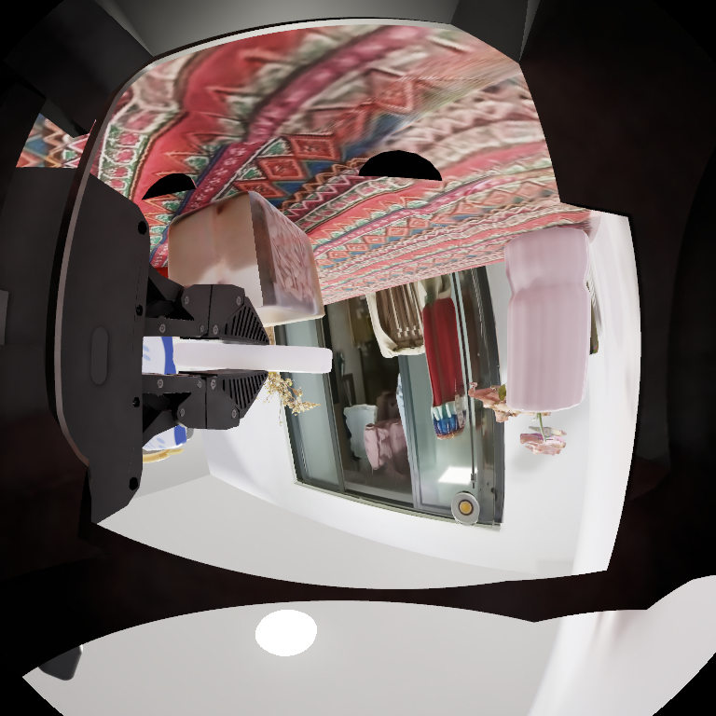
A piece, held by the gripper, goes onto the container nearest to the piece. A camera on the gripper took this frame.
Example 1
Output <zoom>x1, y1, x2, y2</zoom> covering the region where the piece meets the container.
<zoom>60, 160, 380, 480</zoom>
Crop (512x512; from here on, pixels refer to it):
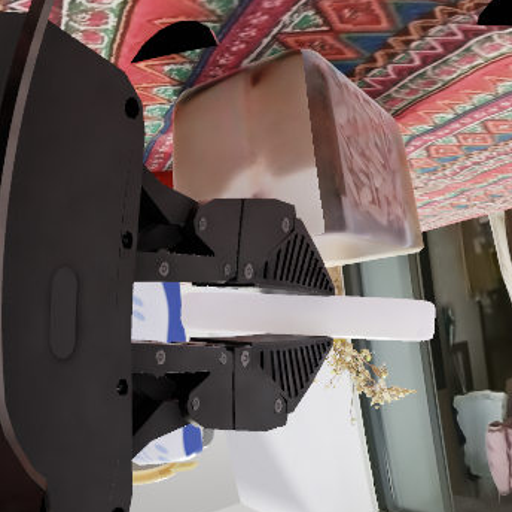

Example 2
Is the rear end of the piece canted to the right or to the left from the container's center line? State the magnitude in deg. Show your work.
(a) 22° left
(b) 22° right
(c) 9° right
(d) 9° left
Leading end at [316, 301]
10 mm back along its center line: [316, 319]
If it were straight, that would be at [319, 319]
The difference has a component of 2.8 px to the left
At about 1.72 px/mm, that's 2.8 / 1.72 = 1.6 mm
Its rear end leans asin(1.6 / 10) = 9° that way, so its leading end points to the right
Answer: d

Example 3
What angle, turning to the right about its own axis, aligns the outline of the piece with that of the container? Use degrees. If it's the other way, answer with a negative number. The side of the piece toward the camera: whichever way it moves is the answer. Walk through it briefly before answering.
Across its leading end, its midline runs from [237, 299] to [401, 304]
Matched to the container, that would run from [248, 300] to [396, 302]
So it's rolled about 17° to the right
Answer: -17

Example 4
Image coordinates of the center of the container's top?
[316, 255]

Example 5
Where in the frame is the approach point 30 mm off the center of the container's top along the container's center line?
[321, 303]

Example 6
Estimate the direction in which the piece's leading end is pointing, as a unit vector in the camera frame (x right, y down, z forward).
[0.03, -1.00, 0.03]

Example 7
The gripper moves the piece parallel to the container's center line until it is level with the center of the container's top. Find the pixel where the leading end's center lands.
[311, 251]

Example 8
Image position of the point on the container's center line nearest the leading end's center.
[321, 302]
